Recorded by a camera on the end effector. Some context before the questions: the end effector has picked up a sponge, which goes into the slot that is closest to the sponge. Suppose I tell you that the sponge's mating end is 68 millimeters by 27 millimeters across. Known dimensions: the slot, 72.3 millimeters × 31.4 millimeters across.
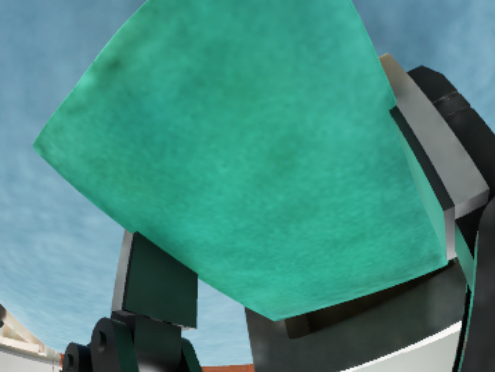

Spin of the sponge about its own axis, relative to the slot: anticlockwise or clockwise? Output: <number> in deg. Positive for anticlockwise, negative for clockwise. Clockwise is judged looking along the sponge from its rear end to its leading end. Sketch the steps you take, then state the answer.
Across its leading end, its midline runs from [273, 293] to [436, 234]
Matched to the slot, that would run from [273, 300] to [432, 227]
So it's rolled about 6° clockwise
Final answer: -6

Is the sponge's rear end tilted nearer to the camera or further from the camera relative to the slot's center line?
further

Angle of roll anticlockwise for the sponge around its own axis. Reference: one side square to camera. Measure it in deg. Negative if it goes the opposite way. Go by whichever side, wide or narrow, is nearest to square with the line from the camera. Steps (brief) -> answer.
Across its leading end, its midline runs from [273, 293] to [436, 234]
Square to the camera, that would run from [282, 326] to [413, 206]
So it's rolled about 27° clockwise
Final answer: -27

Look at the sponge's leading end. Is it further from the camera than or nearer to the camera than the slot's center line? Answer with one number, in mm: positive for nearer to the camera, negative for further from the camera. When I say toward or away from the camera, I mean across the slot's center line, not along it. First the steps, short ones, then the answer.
Leading end at [350, 269], slot at [354, 274]
Gap along the axis ≈ 6.3 mm
Pushed straight in, it lands at [356, 272]
Its miss has a component of 1.1 px nearer to the camera
Scale that way ≈ 2.26 px/mm
Offset = 1.1 / 2.26 = 0.5 mm
Final answer: 0.5
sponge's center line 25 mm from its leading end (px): [321, 237]
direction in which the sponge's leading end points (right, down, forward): [0.53, 0.63, 0.56]
